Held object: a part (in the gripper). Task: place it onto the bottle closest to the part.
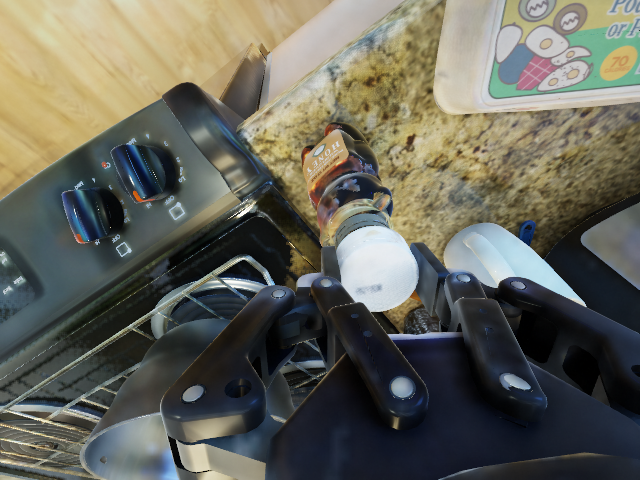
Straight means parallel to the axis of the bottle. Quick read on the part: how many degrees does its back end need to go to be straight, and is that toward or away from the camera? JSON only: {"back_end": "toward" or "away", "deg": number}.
{"back_end": "away", "deg": 14}
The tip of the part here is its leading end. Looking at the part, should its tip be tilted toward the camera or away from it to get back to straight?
toward
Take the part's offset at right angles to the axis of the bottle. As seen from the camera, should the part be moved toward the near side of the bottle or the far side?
far
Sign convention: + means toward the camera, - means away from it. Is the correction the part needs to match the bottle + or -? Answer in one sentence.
The correction is -.
